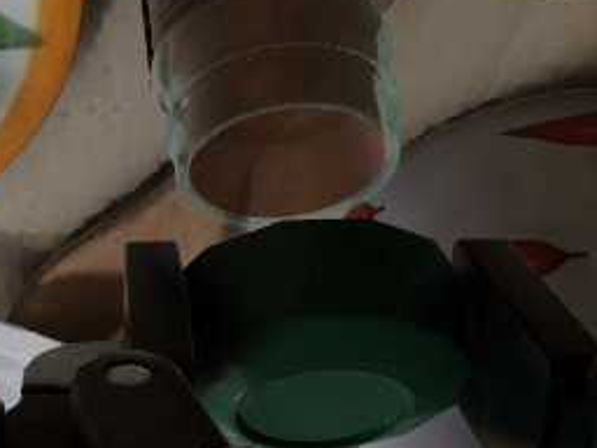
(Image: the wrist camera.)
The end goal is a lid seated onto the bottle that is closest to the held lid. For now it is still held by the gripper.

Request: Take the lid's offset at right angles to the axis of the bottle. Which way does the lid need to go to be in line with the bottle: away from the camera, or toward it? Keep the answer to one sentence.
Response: It needs to go away from the camera.

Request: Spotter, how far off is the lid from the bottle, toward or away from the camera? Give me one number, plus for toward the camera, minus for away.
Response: +6.0 mm

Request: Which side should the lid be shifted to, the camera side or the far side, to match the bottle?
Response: The far side, 6.0 mm.

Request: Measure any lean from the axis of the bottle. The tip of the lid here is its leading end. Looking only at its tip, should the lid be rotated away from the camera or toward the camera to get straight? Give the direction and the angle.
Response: Toward the camera, 3°

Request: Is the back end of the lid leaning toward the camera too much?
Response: Yes

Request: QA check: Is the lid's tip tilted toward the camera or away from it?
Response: The tip is tilted 3° away from the camera.
